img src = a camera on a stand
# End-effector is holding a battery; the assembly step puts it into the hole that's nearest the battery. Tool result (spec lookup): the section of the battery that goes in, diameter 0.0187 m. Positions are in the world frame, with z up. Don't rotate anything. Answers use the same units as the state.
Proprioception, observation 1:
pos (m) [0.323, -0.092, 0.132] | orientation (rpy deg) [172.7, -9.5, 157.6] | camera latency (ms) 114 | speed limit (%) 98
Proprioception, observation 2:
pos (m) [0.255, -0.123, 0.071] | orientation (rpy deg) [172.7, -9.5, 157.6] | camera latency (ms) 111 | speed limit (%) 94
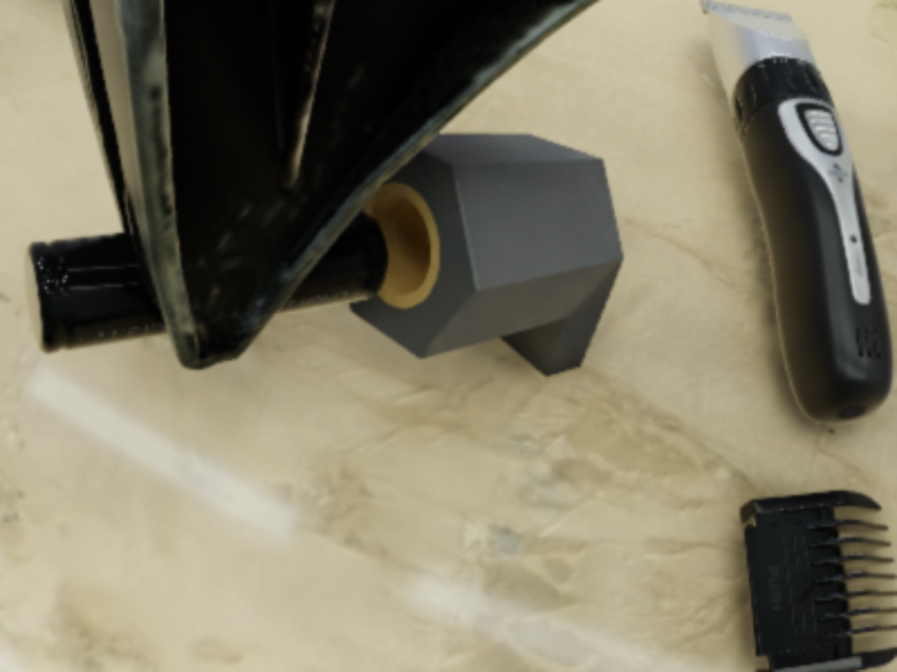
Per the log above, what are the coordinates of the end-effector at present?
[0.255, -0.123, 0.071]
